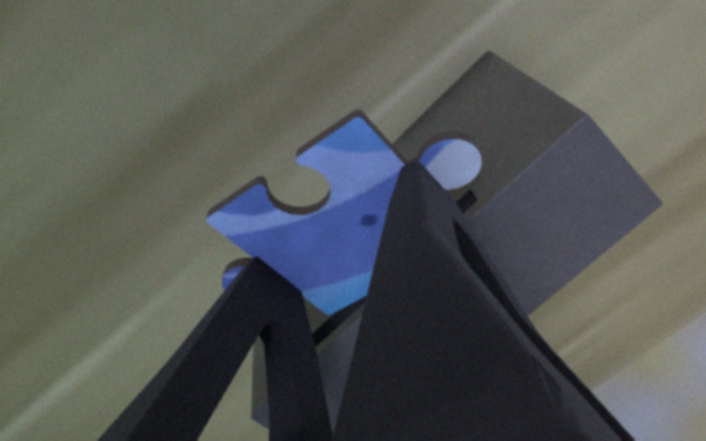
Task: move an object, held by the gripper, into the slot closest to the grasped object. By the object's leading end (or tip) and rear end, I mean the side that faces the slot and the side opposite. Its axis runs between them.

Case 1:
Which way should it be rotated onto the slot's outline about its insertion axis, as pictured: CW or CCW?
CCW
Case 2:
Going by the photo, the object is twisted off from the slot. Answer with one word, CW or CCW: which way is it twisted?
CW
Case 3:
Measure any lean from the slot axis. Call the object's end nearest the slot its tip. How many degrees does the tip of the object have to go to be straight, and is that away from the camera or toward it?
9°, toward the camera
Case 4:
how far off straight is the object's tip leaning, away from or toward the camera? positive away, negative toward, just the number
+9°
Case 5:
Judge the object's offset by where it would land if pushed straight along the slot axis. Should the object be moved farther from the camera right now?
Yes
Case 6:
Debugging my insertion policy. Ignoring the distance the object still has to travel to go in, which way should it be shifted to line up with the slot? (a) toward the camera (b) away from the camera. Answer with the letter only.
b
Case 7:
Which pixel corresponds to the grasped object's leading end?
(396, 275)
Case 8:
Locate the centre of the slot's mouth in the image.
(372, 286)
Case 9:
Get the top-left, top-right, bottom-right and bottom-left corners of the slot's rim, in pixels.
(281, 362), (470, 188), (478, 199), (281, 378)
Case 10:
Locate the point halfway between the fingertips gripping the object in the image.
(347, 230)
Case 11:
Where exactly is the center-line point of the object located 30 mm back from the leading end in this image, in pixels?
(309, 196)
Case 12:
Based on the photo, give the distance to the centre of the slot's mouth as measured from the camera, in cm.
15.9 cm
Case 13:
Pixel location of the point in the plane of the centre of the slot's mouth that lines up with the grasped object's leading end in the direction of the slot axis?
(411, 288)
